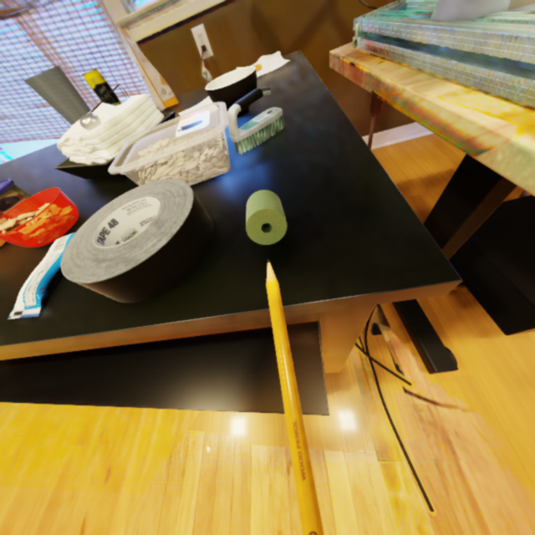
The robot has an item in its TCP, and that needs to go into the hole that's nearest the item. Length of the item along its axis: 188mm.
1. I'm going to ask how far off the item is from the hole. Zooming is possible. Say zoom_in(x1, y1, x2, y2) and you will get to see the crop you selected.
zoom_in(200, 210, 320, 330)
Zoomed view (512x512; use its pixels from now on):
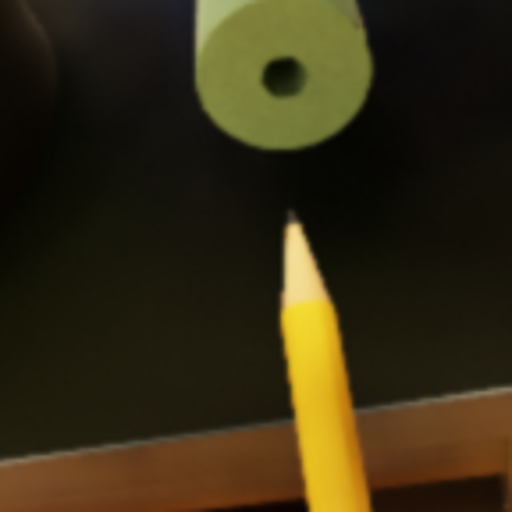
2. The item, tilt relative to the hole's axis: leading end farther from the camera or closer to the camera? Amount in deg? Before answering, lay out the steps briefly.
Leading end at (290, 210)
30 mm back along its center line: (321, 397)
If it were straight, that would be at (308, 360)
The difference has a component of 49.7 px farther from the camera
At about 4.77 px/mm, that's 49.7 / 4.77 = 10.4 mm
Its tail end leans asin(10.4 / 30) = 20° that way, so its leading end points closer to the camera
Final answer: 20° closer
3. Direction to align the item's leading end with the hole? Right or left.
right
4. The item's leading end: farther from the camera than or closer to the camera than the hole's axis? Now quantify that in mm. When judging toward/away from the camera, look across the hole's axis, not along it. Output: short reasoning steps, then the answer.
Leading end at (290, 210), hole at (284, 77)
Gap along the axis ≈ 45.6 mm
Pushed straight in, it lands at (273, 62)
Its miss has a component of 16.8 px closer to the camera
Scale that way ≈ 4.49 px/mm
Offset = 16.8 / 4.49 = 3.7 mm
Final answer: 3.7 mm closer
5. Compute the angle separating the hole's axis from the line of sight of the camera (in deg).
31
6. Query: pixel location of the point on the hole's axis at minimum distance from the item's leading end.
(304, 227)
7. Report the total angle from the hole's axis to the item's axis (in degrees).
20
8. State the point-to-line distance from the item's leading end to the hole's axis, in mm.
4.1
